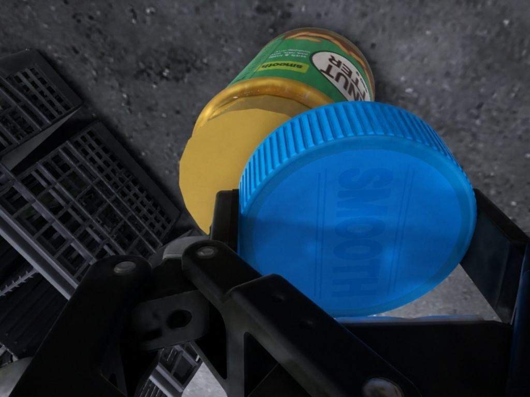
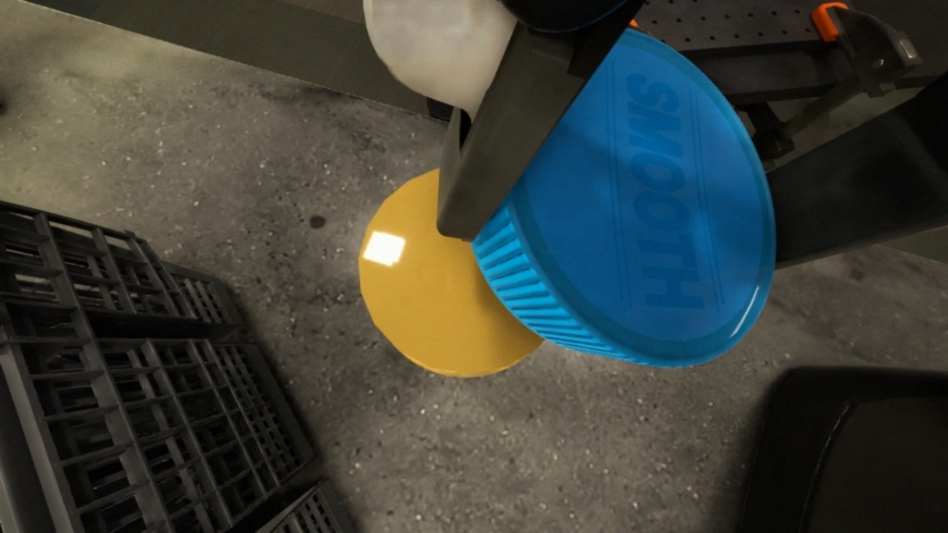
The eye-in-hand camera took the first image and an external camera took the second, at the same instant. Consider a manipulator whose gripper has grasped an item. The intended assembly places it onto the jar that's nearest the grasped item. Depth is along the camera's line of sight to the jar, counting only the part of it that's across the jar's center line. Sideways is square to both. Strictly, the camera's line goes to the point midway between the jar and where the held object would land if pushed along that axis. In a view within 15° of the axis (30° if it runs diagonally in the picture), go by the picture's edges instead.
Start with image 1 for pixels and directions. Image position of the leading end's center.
[345, 199]
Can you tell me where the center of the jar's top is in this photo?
[260, 191]
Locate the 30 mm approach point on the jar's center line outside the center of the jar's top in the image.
[238, 236]
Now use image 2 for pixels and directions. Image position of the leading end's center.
[590, 215]
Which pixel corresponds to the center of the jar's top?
[468, 258]
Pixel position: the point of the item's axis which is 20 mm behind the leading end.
[659, 182]
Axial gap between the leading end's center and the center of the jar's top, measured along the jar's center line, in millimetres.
14.1 mm
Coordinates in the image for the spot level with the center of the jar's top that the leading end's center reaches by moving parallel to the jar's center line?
[570, 234]
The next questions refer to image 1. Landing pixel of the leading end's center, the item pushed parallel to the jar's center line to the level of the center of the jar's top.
[349, 179]
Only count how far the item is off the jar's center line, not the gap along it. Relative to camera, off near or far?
Near
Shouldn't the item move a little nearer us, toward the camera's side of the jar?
No
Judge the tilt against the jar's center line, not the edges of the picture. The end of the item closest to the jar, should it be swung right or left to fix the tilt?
It should be swung right.
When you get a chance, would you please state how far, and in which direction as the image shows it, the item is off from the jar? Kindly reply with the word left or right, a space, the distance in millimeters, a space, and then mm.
right 29.1 mm
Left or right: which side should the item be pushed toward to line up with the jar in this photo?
left
